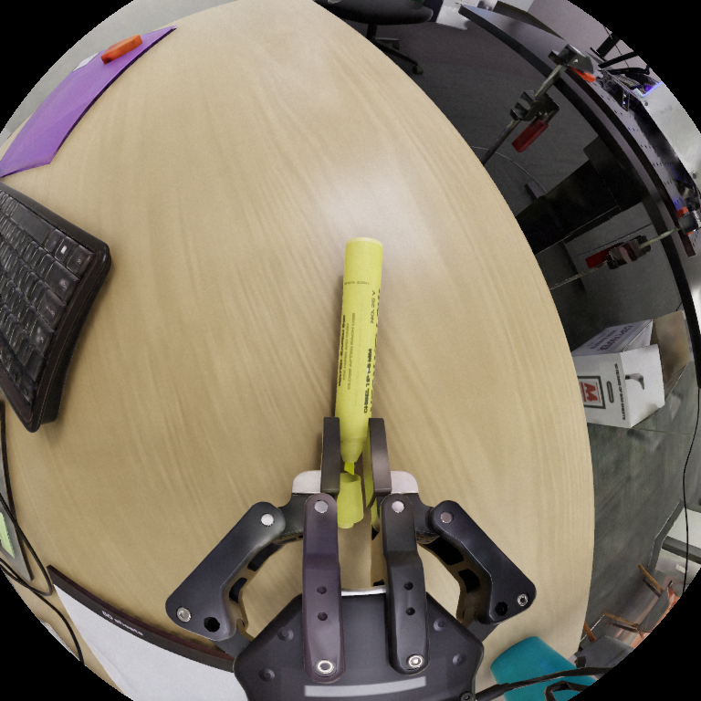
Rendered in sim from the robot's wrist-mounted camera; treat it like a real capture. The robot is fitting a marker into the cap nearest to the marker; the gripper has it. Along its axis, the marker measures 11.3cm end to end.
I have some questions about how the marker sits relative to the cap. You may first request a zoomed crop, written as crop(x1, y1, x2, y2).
crop(290, 410, 390, 510)
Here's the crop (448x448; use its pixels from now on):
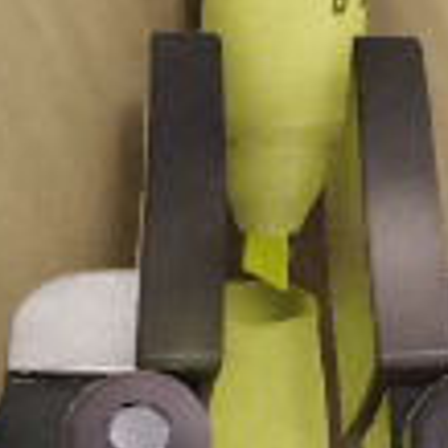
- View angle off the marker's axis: 64°
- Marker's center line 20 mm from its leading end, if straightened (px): [274, 114]
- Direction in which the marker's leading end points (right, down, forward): [-0.07, 1.00, 0.02]
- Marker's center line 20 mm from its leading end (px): [284, 120]
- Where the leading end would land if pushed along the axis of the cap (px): [272, 304]
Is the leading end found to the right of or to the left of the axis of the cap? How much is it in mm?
2.4 mm right
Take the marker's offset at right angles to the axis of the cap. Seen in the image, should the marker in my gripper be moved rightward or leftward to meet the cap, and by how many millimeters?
Leftward, 2.4 mm
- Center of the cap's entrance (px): [250, 302]
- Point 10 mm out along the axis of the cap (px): [251, 220]
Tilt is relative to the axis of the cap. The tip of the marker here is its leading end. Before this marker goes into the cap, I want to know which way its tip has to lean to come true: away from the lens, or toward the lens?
Toward the lens
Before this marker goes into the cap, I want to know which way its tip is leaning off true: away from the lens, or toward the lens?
Away from the lens
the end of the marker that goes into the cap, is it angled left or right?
left
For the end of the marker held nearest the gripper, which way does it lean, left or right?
right
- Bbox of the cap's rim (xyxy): [191, 283, 309, 323]
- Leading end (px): [272, 286]
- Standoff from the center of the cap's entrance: 2.2 mm
